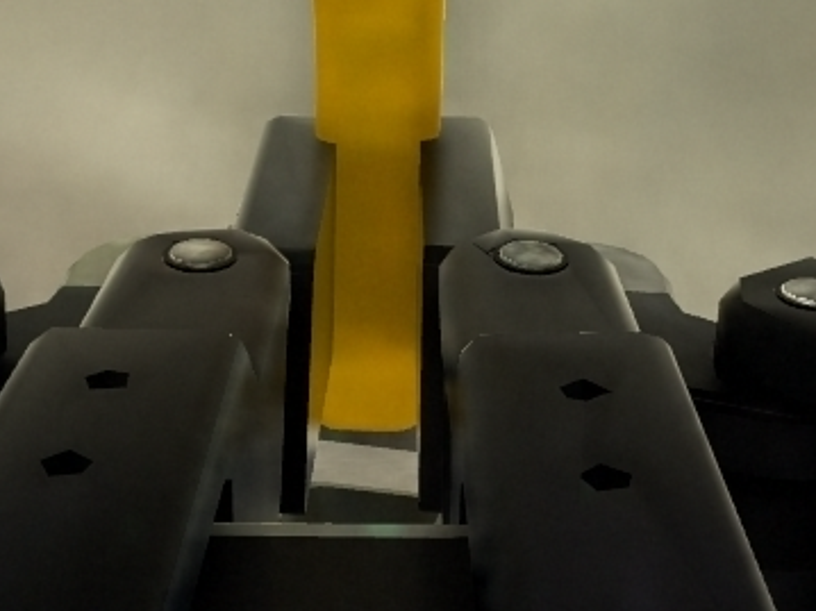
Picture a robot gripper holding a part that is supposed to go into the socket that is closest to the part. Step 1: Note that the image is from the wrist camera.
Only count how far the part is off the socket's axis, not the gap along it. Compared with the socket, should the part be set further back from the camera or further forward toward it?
Further forward
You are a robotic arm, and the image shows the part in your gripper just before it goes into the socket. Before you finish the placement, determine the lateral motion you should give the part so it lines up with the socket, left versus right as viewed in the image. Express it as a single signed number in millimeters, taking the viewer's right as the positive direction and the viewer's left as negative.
-1.4 mm
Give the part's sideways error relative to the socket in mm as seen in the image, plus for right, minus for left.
+1.4 mm
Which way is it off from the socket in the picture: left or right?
Right
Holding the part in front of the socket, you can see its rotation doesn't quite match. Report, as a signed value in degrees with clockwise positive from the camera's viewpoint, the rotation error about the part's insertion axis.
-11 degrees
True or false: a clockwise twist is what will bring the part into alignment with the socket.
True
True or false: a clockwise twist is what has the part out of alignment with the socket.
False
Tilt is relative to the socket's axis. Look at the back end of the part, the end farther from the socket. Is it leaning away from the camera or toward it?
Toward it
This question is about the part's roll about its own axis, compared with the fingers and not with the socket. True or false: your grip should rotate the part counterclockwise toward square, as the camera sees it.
True
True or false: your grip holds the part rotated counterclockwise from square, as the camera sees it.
False
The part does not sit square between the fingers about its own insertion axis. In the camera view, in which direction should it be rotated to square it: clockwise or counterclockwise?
Counterclockwise
